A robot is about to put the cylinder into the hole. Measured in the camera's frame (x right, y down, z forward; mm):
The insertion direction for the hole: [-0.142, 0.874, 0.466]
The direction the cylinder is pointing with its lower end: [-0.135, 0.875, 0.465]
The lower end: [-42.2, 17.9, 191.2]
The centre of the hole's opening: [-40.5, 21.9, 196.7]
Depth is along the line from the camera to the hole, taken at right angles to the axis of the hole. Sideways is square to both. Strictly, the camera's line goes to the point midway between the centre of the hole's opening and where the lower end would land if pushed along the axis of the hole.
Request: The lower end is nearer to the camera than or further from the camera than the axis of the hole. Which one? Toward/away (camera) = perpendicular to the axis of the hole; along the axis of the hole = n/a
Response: Nearer
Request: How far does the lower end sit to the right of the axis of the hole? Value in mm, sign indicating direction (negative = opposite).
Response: -3.0
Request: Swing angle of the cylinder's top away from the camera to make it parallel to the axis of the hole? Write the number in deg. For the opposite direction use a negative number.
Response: 0
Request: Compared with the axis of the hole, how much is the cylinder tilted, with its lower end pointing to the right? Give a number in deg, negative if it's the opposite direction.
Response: 0
